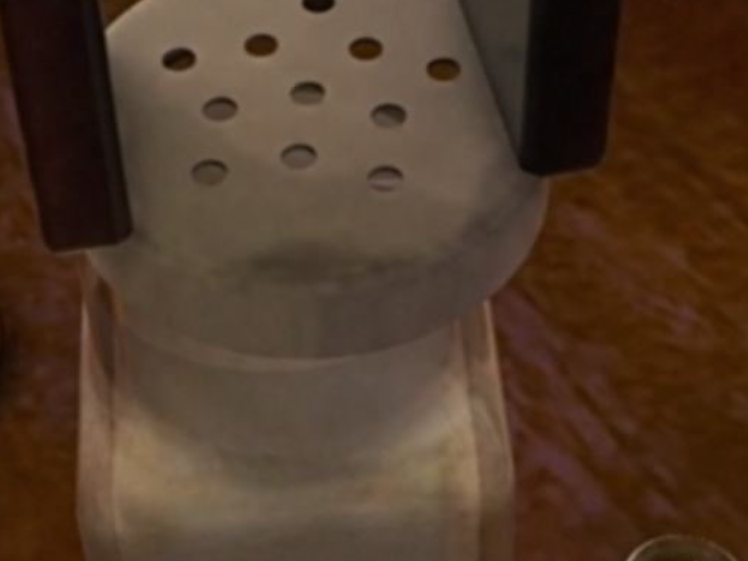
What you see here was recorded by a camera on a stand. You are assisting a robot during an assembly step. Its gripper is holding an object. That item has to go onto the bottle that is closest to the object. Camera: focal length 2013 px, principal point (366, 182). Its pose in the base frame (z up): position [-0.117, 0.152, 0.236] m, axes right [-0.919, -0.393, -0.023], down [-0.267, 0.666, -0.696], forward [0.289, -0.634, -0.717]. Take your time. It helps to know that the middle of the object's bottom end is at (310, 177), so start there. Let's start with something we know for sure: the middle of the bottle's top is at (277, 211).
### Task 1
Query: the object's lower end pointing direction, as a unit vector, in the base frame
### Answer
[0.01, 0.01, -1.00]

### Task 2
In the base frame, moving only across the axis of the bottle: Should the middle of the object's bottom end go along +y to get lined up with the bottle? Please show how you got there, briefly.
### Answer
Move right ≈ -3.1 mm, along [-0.89, -0.46, 0.00]
Move to the far side ≈ 7.1 mm, along [0.46, -0.89, 0.00]
y: -3.1 × -0.46 + 7.1 × -0.89 = -4.9 mm
Answer: No

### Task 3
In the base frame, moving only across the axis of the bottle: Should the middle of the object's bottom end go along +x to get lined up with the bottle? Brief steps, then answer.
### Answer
Move right ≈ -3.1 mm, along [-0.89, -0.46, 0.00]
Move to the far side ≈ 7.1 mm, along [0.46, -0.89, 0.00]
x: -3.1 × -0.89 + 7.1 × 0.46 = 6.0 mm
Answer: Yes

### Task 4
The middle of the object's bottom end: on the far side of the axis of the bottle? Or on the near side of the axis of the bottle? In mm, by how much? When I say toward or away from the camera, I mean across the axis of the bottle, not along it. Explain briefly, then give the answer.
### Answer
Lower end at (310, 177), bottle at (277, 211)
Gap along the axis ≈ 11.4 mm
Pushed straight on, it lands at (316, 266)
Its miss has a component of 58.1 px to the near side
Scale that way ≈ 8.14 px/mm
Offset = 58.1 / 8.14 = 7.1 mm
Answer: 7.1 mm to the near side

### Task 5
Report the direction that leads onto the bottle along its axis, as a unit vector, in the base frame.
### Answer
[0.00, 0.00, -1.00]

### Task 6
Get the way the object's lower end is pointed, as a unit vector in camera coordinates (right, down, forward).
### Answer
[0.01, 0.70, 0.71]

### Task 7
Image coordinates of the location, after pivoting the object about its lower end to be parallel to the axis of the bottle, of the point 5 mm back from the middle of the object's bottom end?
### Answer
(308, 135)
